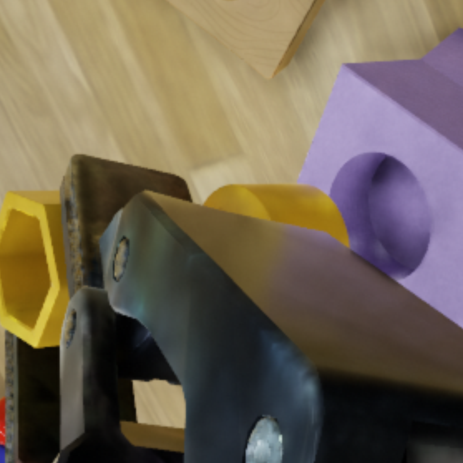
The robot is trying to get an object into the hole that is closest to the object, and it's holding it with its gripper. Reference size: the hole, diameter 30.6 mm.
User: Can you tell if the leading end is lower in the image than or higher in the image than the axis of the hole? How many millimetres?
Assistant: 3.3 mm lower
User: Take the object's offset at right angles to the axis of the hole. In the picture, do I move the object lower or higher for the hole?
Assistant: Move it higher in the picture.
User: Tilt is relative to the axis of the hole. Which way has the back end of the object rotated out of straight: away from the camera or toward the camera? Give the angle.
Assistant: Away from the camera, 2°
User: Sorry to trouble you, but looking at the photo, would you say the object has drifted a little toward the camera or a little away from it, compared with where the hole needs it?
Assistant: away
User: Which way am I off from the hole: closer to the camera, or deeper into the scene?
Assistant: Deeper into the scene.
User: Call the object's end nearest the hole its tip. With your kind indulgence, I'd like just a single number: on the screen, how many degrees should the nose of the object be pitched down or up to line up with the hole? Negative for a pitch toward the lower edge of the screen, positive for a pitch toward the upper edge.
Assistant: +7°
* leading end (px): (304, 249)
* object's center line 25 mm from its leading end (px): (211, 256)
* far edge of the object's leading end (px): (262, 259)
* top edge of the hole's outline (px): (361, 153)
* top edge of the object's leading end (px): (294, 184)
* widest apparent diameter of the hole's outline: 132 px
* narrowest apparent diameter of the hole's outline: 101 px
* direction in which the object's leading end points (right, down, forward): [0.79, -0.03, 0.62]
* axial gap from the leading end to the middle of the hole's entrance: 22.6 mm
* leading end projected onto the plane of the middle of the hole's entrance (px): (372, 233)
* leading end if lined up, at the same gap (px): (308, 233)
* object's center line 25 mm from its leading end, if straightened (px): (216, 270)
